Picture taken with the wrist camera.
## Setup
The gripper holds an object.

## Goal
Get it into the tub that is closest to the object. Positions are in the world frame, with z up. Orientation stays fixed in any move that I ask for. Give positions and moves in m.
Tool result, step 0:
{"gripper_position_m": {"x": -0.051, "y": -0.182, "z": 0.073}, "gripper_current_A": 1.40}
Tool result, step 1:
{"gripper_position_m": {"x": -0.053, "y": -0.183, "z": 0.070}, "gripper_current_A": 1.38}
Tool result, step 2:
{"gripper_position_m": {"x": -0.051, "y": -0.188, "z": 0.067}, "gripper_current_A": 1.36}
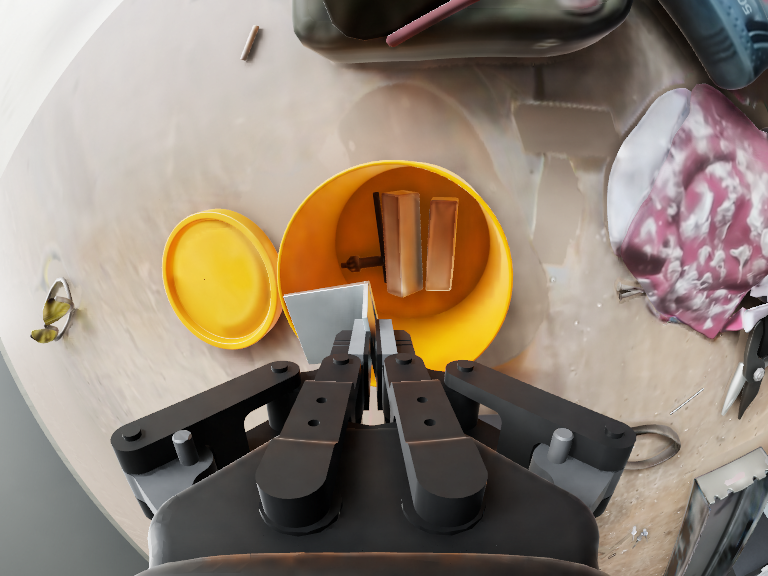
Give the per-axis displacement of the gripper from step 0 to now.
{"x": 0.000, "y": -0.006, "z": -0.006}
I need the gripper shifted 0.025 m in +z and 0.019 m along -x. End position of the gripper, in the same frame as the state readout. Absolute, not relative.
{"x": -0.070, "y": -0.188, "z": 0.092}
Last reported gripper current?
1.36 A
